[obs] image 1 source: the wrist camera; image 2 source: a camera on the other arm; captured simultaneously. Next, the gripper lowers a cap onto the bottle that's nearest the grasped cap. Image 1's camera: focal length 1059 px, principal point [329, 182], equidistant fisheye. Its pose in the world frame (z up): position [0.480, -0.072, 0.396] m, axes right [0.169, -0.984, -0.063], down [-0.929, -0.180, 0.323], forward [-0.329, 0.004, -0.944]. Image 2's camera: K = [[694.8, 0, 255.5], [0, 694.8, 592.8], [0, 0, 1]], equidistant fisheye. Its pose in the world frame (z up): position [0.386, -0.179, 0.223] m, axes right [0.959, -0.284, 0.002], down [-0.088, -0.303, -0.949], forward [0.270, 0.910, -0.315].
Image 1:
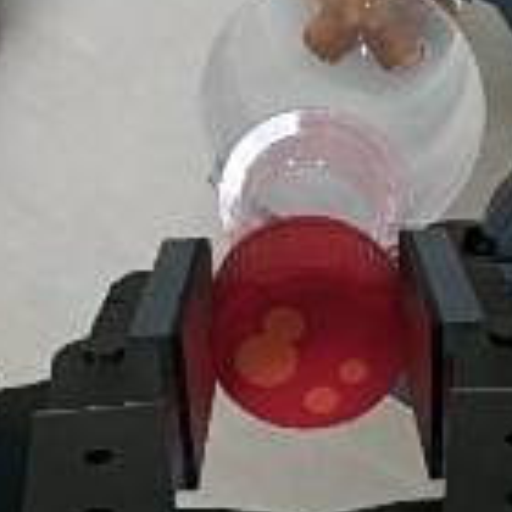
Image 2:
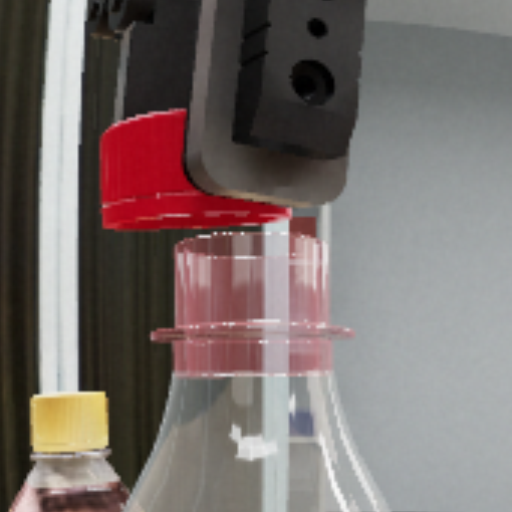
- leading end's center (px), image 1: [306, 299]
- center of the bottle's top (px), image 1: [306, 235]
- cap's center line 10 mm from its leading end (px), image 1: [308, 333]
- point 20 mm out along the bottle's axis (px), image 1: [294, 289]
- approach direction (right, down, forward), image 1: [0.06, -0.32, 0.94]
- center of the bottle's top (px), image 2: [251, 244]
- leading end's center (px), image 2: [197, 221]
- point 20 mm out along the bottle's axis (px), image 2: [251, 132]
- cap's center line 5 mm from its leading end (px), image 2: [196, 191]
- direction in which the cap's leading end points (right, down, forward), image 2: [0.02, 0.90, 0.44]
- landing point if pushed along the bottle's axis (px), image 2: [197, 240]
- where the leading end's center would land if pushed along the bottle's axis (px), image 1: [307, 291]
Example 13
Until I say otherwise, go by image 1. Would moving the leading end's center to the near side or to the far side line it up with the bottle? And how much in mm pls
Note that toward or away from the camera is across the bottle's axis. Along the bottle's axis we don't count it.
9.2 mm to the near side
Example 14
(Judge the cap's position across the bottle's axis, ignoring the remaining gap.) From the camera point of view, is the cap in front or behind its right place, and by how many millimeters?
Behind, 9.2 mm
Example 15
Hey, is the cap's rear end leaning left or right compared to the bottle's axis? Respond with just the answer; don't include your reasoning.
right
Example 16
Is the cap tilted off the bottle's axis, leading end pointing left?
yes
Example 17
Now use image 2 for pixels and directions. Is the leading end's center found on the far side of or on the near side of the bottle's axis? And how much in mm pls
3.9 mm to the near side
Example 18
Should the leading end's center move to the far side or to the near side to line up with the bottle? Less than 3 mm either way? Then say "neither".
far side
